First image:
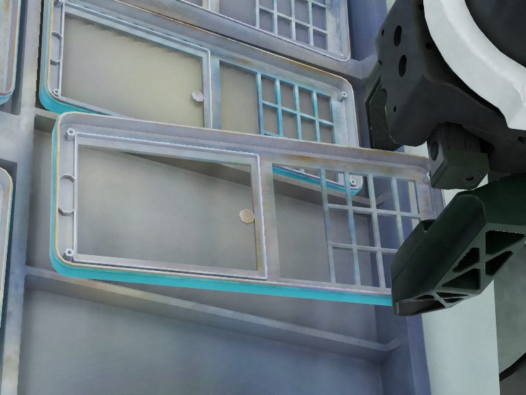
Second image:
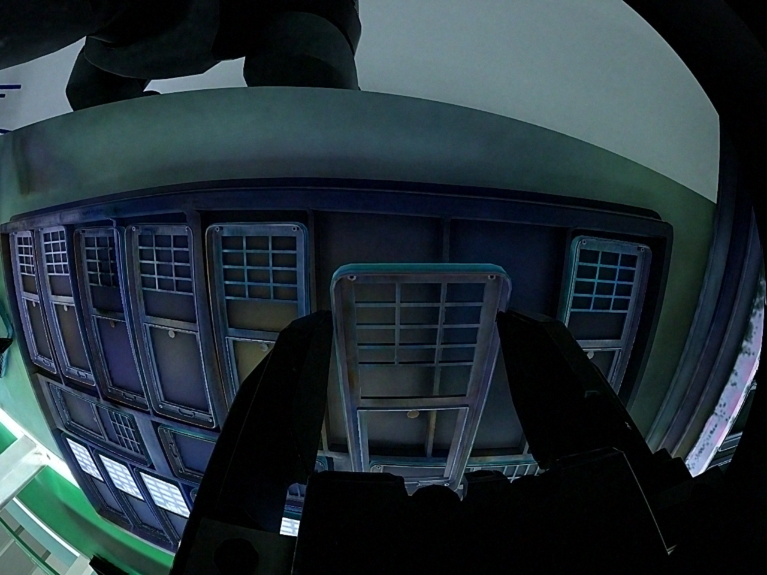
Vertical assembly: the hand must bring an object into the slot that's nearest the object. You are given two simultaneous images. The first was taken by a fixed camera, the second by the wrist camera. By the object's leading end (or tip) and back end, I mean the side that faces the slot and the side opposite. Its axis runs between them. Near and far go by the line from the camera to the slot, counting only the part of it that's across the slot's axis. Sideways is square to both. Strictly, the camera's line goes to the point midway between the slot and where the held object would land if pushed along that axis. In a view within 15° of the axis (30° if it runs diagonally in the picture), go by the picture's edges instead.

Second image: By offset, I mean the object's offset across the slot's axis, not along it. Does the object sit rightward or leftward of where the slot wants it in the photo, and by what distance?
Rightward, 17 mm

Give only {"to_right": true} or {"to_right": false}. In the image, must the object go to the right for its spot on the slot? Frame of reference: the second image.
{"to_right": false}

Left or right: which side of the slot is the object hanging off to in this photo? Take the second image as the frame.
right

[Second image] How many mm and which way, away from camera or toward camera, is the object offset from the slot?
8 mm away from the camera.

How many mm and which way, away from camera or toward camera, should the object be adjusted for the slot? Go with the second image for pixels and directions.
8 mm toward the camera.

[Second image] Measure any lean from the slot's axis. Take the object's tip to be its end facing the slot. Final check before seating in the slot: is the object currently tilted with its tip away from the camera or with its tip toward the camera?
It is tilted with its tip 13° toward the camera.

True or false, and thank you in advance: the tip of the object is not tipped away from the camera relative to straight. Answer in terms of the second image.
True

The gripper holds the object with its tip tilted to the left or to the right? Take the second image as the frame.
The tip is tilted to the left.

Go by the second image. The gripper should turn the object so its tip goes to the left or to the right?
So the tip goes to the right.
